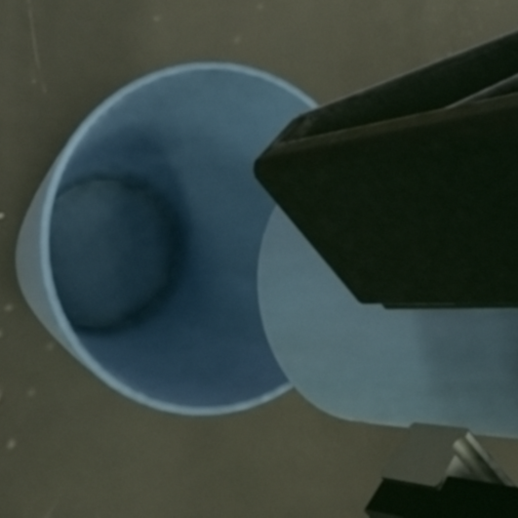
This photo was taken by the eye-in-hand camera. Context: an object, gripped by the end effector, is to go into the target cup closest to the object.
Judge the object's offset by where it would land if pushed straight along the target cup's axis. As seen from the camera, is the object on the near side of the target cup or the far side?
far

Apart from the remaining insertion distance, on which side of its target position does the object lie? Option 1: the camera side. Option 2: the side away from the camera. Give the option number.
2

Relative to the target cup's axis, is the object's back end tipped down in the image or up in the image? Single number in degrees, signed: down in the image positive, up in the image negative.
-5

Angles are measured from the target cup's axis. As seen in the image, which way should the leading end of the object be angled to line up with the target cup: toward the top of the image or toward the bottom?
top

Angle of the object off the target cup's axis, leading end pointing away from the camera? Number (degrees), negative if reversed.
-16

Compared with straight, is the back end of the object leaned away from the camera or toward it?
Away from the camera

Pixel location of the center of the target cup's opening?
(221, 230)

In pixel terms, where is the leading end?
(356, 287)

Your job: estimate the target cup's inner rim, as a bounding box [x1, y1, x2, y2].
[50, 70, 367, 403]

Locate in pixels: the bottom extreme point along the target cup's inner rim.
(231, 404)

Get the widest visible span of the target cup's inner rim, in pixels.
336

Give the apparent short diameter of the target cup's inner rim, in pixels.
314

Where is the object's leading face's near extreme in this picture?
(255, 297)

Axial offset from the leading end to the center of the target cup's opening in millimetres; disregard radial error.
39 mm

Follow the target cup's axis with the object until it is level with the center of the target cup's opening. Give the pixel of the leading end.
(287, 289)
